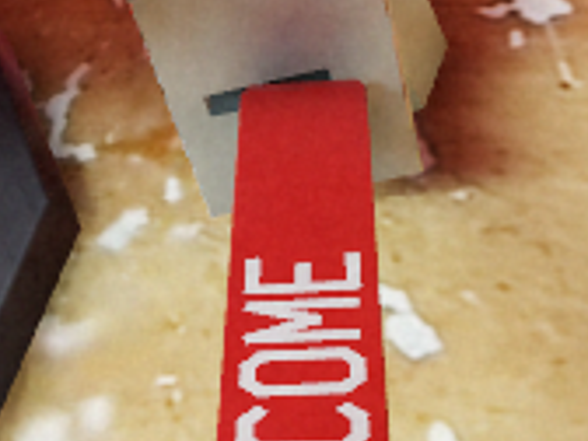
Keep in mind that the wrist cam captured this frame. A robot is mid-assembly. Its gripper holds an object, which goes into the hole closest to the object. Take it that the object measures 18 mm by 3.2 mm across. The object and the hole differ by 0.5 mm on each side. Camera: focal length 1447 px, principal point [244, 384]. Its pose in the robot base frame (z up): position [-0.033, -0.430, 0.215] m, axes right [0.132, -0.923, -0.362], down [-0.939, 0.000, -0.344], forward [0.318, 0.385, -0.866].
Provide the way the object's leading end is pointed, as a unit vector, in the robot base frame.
[0.85, 0.27, -0.46]
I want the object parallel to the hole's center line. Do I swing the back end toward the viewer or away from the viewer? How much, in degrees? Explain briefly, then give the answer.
If it were straight, the object would be seen about 40° from end-on
It's seen about 28° from end-on
Its back end leans 40 - 28 = 12° toward the viewer, so its leading end points away from the viewer
Answer: Away, 12°
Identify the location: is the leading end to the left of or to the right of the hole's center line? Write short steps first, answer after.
Leading end at [303, 85], hole at [268, 92]
Gap along the axis ≈ 0.6 mm
Pushed straight in, it lands at [303, 83]
Its miss has a component of 35.9 px to the right
Scale that way ≈ 6.84 px/mm
Offset = 35.9 / 6.84 = 5.2 mm
Answer: Right
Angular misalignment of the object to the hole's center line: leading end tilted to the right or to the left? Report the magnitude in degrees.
Right, 4°
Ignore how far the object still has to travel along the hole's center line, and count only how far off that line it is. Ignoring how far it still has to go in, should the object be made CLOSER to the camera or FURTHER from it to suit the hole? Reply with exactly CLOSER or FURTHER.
FURTHER
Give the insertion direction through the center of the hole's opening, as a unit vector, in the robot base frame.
[0.92, 0.29, -0.25]
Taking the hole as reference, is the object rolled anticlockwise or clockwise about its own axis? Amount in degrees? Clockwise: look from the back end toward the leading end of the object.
Clockwise, 9°
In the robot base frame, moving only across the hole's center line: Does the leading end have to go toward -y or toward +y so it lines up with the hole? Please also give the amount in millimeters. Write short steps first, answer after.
Move to the right ≈ -5.2 mm, along [0.22, -0.94, -0.28]
Move away from the viewer ≈ 1.1 mm, along [-0.32, 0.20, -0.93]
y: -5.2 × -0.94 + 1.1 × 0.2 = 5.1 mm
Answer: +y, 5.1 mm
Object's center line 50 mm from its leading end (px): [303, 288]
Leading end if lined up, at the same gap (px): [268, 95]
